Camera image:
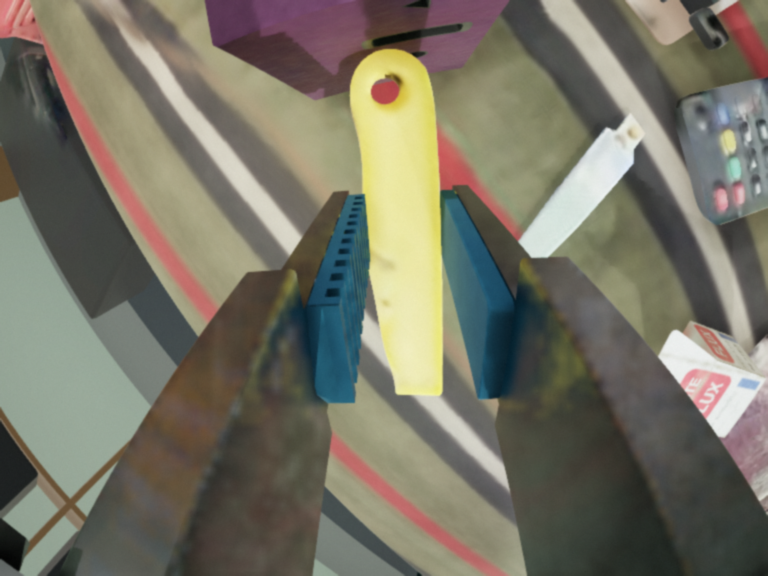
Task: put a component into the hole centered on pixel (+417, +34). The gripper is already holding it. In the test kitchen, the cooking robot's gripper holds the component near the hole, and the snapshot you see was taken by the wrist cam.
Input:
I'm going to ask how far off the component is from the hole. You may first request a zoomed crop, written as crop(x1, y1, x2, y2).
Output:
crop(210, 10, 560, 360)
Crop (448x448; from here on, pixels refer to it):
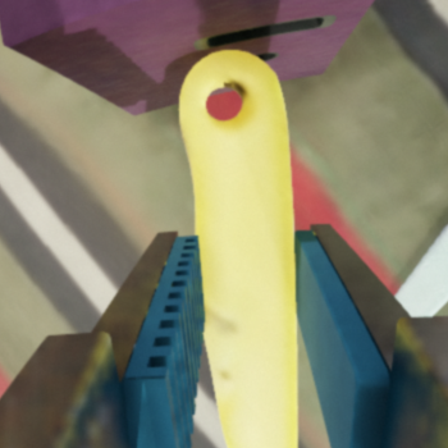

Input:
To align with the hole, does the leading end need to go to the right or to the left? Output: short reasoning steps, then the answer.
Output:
Leading end at [226, 51], hole at [265, 31]
Gap along the axis ≈ 1.4 mm
Pushed straight in, it lands at [224, 44]
Its miss has a component of 42.3 px to the left
Scale that way ≈ 5.73 px/mm
Offset = 42.3 / 5.73 = 7.4 mm
=> Right

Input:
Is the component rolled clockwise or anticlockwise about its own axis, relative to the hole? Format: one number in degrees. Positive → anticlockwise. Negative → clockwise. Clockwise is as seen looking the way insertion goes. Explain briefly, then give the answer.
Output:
Across its leading end, its midline runs from [199, 54] to [253, 48]
Matched to the hole, that would run from [199, 54] to [253, 48]
So it's rolled about 0°
=> 0

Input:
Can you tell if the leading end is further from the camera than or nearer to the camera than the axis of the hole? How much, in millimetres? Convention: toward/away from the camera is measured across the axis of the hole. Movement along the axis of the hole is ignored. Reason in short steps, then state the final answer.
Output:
Leading end at [226, 51], hole at [265, 31]
Gap along the axis ≈ 1.4 mm
Pushed straight in, it lands at [224, 44]
Its miss has a component of 3.7 px further from the camera
Scale that way ≈ 1.6 px/mm
Offset = 3.7 / 1.6 = 2.3 mm
=> 2.3 mm further

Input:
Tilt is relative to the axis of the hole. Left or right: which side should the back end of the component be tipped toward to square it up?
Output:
Right

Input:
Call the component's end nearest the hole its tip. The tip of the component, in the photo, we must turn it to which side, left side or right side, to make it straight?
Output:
left

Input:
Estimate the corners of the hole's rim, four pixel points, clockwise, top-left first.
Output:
[205, 38], [325, 16], [320, 27], [208, 48]

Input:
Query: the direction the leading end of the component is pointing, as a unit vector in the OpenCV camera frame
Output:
[-0.10, -0.94, -0.33]

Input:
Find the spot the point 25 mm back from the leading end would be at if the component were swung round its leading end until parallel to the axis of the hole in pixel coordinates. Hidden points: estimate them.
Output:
[258, 182]
